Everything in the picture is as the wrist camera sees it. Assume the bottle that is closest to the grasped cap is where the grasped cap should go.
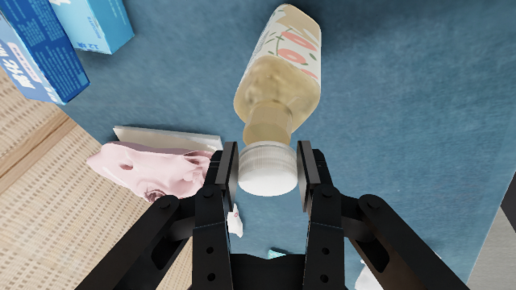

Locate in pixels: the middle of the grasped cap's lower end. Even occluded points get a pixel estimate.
(267, 158)
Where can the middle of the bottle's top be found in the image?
(265, 139)
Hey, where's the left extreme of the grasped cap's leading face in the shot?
(238, 156)
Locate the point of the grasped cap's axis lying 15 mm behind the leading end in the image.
(267, 178)
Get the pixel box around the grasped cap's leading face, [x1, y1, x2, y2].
[238, 140, 296, 173]
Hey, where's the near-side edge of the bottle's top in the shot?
(269, 121)
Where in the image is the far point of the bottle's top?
(262, 155)
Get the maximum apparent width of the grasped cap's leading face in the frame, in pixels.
58 px
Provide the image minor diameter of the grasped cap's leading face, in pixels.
33 px
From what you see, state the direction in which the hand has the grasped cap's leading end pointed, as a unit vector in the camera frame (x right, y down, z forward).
[0.02, -0.79, 0.61]
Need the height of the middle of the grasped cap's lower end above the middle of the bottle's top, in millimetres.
10.1 mm
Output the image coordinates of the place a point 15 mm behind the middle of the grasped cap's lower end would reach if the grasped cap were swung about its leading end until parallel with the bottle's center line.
(263, 176)
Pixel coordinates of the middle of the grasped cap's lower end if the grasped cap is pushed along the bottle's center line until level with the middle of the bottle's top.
(269, 147)
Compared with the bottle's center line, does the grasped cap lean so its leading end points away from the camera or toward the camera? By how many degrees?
toward, 6°
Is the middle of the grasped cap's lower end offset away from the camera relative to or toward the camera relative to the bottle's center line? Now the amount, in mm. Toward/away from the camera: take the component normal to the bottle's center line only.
away, 6.4 mm
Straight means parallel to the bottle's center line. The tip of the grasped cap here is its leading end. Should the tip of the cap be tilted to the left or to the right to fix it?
The tip should be tilted to the right.
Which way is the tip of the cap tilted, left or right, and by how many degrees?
Left, 10 degrees
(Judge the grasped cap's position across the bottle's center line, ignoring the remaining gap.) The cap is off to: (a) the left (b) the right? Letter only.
b
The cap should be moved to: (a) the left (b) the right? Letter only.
a
